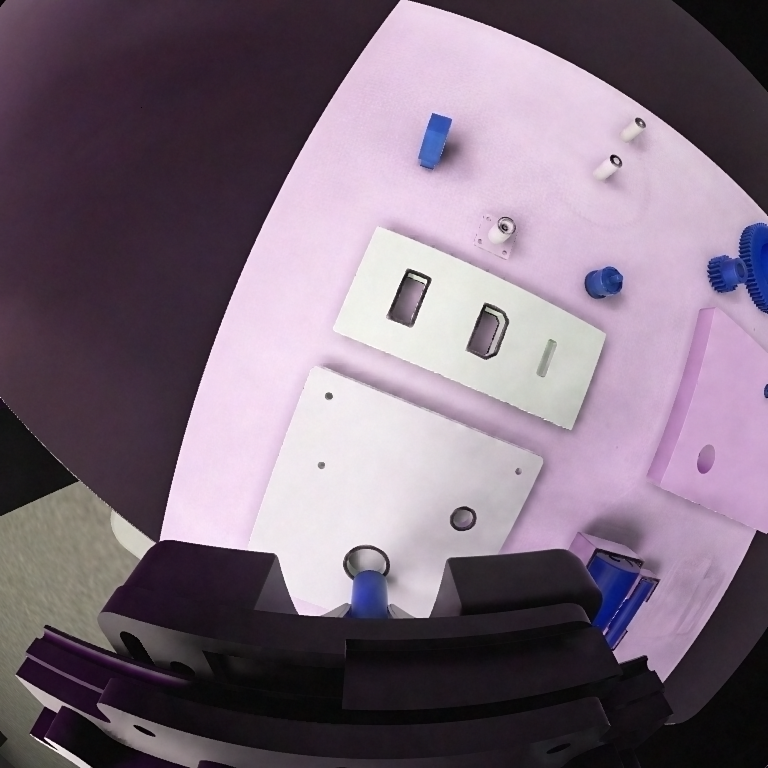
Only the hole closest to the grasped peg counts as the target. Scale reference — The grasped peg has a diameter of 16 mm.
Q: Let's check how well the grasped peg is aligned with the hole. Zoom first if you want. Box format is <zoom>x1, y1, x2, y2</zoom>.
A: <zoom>320, 520, 440, 640</zoom>
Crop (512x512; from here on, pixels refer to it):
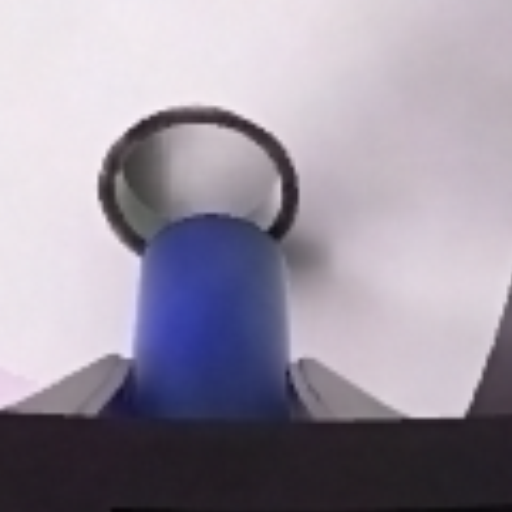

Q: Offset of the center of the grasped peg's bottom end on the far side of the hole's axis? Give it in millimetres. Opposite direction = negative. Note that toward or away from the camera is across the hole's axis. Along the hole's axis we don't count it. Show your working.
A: Leading end at [213, 271], hole at [198, 194]
Gap along the axis ≈ 3.7 mm
Pushed straight in, it lands at [214, 253]
Its miss has a component of 58.5 px away from the camera
Scale that way ≈ 7.47 px/mm
Offset = 58.5 / 7.47 = 7.8 mm
=> 7.8

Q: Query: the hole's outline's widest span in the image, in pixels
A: 168 px

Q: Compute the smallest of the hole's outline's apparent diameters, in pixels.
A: 137 px

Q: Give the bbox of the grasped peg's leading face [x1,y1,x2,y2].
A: [139, 211, 287, 328]

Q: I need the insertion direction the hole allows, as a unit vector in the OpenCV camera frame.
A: [-0.02, -0.07, 1.00]

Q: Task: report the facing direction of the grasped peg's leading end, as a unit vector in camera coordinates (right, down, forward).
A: [-0.02, -0.07, 1.00]

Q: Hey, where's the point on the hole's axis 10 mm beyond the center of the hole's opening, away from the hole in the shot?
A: [196, 241]

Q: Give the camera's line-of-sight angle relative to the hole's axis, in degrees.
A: 31 degrees

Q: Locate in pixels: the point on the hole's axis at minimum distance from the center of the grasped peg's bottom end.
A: [197, 211]
